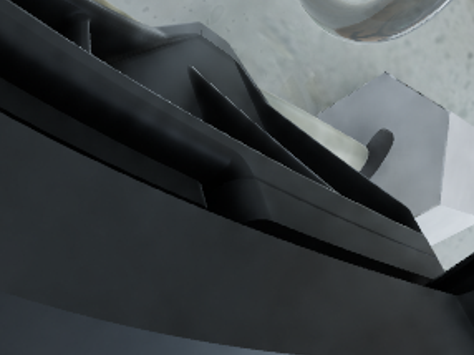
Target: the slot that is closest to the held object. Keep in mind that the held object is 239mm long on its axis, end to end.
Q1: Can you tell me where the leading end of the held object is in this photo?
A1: (354, 170)
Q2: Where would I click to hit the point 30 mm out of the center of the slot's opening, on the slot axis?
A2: (324, 135)
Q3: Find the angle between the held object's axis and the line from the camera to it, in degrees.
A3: 33
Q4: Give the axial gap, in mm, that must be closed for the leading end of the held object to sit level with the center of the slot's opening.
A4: 10 mm
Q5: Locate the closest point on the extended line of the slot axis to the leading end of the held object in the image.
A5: (358, 149)
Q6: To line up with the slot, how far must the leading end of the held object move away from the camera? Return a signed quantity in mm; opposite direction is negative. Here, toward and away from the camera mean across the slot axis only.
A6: 1
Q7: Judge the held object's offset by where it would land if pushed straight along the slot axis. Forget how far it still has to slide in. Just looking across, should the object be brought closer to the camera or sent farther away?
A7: farther away
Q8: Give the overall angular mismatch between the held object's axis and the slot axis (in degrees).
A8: 4
